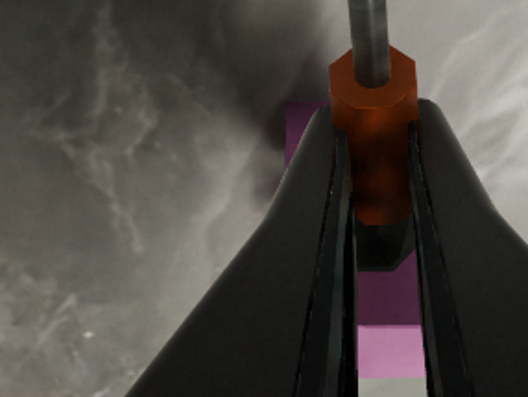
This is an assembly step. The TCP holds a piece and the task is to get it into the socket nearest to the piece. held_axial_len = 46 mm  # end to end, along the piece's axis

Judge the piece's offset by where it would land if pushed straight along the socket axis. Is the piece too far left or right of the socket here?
right
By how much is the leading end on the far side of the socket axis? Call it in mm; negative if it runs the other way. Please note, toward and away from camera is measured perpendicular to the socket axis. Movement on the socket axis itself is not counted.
-2.4
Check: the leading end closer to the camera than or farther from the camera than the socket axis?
closer
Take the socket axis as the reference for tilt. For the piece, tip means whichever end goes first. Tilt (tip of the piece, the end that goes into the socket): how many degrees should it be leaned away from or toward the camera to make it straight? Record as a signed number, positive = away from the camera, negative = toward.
13°
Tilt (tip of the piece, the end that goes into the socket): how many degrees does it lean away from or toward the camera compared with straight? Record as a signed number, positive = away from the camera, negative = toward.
-13°
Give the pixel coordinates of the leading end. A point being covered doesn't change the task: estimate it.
(381,193)
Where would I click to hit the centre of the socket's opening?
(371,226)
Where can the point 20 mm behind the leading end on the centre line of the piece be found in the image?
(375,106)
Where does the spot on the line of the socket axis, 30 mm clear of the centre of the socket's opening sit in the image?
(385,151)
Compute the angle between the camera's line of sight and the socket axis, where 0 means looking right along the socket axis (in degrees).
21
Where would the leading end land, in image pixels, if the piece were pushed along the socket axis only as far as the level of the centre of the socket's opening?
(372,240)
